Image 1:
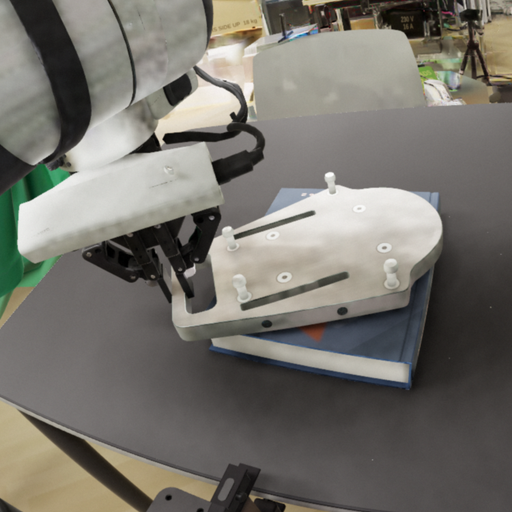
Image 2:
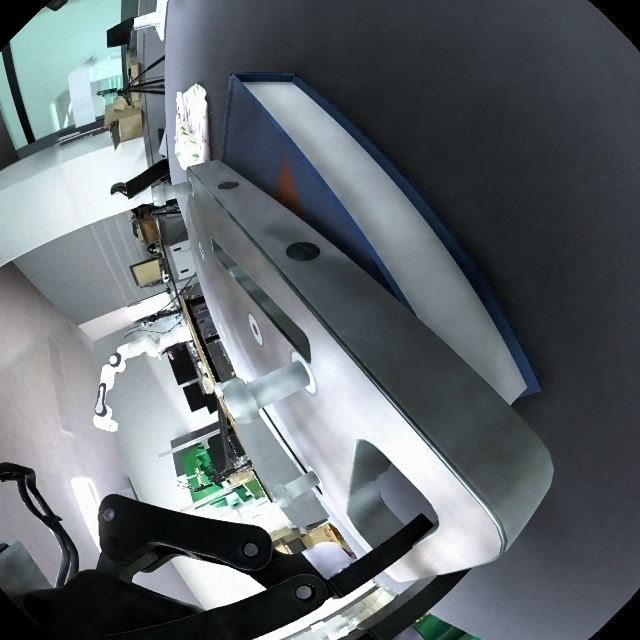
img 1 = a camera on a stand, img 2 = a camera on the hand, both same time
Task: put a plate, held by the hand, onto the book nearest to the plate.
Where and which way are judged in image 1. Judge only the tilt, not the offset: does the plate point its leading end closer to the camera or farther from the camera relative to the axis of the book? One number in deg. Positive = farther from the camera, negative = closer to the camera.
-1

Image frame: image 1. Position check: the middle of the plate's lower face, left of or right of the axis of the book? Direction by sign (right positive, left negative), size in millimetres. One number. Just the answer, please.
-14

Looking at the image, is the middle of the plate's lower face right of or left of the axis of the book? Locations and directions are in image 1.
Left

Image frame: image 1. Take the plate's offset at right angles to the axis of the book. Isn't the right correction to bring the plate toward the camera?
No

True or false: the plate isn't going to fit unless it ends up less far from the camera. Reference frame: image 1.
False
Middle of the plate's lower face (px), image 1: (310, 263)
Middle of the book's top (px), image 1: (322, 252)
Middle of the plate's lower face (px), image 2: (276, 331)
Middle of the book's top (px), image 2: (272, 334)
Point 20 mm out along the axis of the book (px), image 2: (244, 345)
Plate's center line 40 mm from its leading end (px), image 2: (212, 358)
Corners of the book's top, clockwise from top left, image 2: (238, 85), (489, 466), (298, 453), (223, 300)
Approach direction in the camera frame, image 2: [0.83, -0.34, 0.43]
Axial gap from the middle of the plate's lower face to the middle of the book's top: 4 mm
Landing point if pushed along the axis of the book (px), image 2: (281, 329)
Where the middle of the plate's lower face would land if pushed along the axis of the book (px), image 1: (311, 266)

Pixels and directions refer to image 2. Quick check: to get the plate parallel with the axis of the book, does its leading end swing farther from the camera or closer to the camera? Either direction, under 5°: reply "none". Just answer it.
none

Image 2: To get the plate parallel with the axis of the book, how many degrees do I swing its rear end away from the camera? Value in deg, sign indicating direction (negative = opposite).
-1
